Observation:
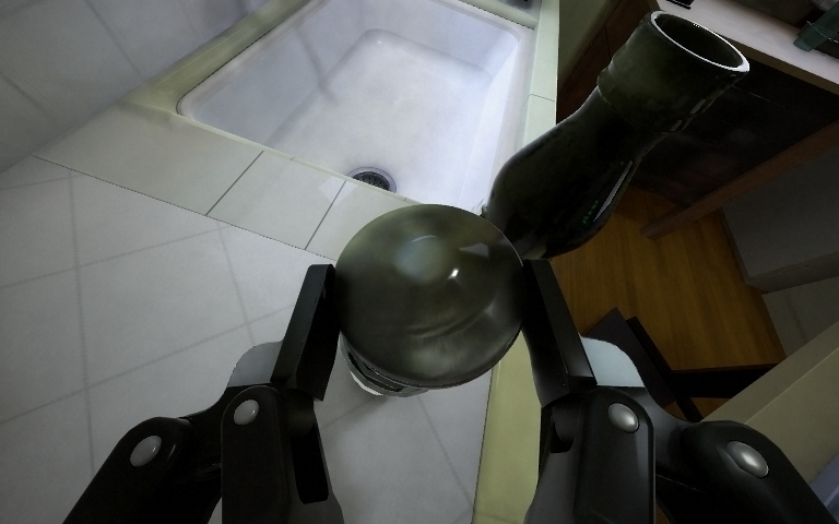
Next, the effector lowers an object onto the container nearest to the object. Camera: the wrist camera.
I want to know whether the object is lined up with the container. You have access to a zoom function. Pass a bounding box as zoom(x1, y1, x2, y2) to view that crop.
zoom(270, 170, 580, 480)
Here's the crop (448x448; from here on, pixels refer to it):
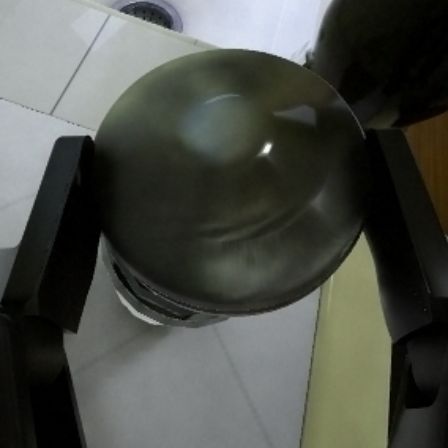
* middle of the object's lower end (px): (229, 174)
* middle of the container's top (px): (199, 216)
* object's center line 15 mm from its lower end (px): (228, 145)
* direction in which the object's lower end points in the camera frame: [0.05, 0.54, 0.84]
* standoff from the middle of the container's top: 35.0 mm
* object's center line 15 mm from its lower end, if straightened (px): (243, 151)
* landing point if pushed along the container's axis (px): (206, 208)
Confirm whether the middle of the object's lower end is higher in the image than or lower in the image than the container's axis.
higher
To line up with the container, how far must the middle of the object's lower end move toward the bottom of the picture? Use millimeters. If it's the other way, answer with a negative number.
2.6
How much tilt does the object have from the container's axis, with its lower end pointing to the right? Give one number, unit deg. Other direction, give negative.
13.8
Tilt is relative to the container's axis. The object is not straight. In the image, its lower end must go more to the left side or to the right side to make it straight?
left
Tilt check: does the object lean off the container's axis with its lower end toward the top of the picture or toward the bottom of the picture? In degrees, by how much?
5.9° down
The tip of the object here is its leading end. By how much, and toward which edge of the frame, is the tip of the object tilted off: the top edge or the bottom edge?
5.9° toward the bottom edge
